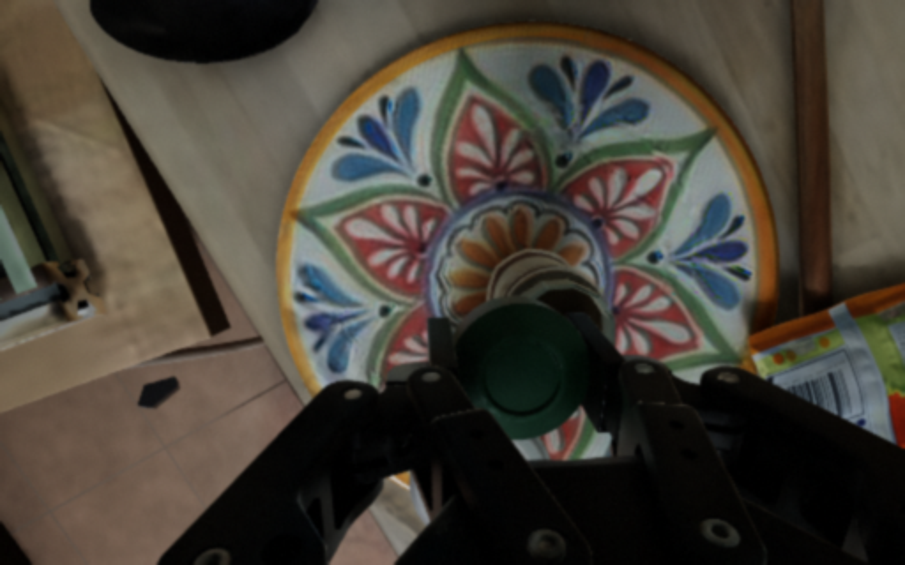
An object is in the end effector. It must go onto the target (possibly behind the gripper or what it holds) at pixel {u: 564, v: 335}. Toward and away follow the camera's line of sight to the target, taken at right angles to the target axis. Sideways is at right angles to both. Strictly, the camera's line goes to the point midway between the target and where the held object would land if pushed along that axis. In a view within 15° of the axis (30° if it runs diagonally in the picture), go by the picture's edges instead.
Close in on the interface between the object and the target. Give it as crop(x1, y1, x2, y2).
crop(380, 70, 710, 400)
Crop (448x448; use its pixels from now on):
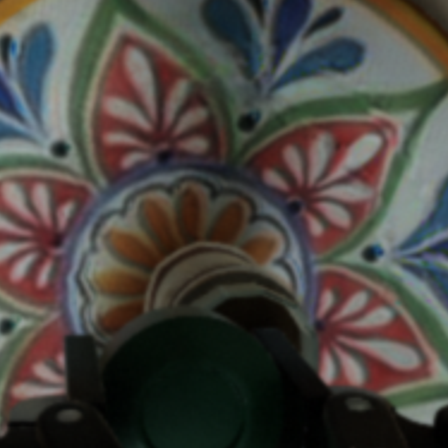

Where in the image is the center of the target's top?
[249, 359]

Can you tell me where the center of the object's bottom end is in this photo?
[178, 389]

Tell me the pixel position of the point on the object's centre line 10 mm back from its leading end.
[186, 403]

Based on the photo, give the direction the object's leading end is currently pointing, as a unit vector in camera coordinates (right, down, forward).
[-0.06, -0.17, 0.98]

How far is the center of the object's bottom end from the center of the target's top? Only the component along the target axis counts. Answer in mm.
10.4 mm

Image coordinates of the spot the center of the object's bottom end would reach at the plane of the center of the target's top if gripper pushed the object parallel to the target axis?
[174, 377]

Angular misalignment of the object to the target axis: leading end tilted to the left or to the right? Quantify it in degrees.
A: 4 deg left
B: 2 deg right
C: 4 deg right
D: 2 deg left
A

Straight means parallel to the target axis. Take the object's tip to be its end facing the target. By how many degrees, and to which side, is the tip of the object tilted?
4° to the left

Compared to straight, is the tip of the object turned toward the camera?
Yes

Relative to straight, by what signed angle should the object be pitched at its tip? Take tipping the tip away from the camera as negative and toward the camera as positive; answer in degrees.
-4°

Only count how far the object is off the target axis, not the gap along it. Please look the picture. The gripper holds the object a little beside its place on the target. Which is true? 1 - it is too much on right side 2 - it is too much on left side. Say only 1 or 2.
2

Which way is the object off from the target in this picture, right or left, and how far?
Left, 18.4 mm
